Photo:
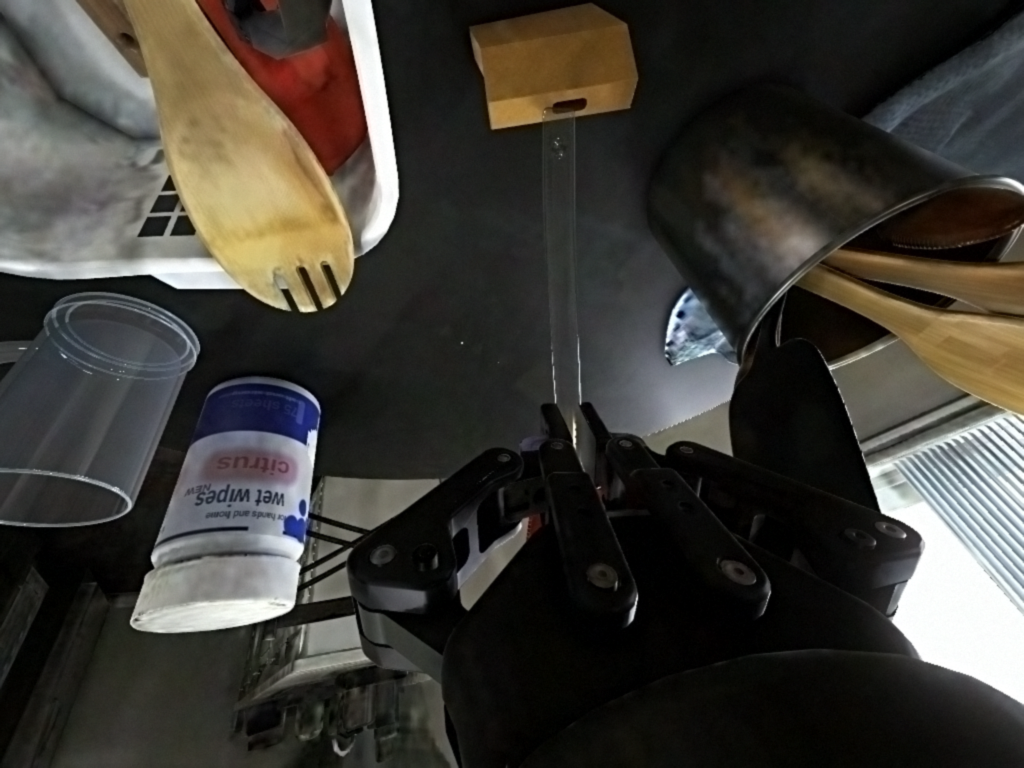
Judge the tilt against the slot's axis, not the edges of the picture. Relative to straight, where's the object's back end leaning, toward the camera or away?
It's leaning away from the camera.
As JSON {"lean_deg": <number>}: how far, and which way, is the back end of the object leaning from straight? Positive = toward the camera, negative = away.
{"lean_deg": -2.4}
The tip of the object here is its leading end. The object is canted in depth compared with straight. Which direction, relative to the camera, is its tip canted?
Toward the camera
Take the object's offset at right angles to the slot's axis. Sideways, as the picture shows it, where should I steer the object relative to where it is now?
Further right
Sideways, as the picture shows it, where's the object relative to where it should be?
Too far left
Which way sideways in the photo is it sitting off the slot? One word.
left
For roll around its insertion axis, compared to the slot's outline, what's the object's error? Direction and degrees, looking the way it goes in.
Clockwise 7.4°
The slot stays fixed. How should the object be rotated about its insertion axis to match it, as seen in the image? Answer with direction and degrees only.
counterclockwise 7.4 degrees
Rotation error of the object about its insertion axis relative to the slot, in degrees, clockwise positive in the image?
+7.4
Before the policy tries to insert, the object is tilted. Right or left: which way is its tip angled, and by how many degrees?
Right, 7.2 degrees
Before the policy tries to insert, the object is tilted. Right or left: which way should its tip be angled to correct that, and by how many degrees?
Left, 7.2 degrees
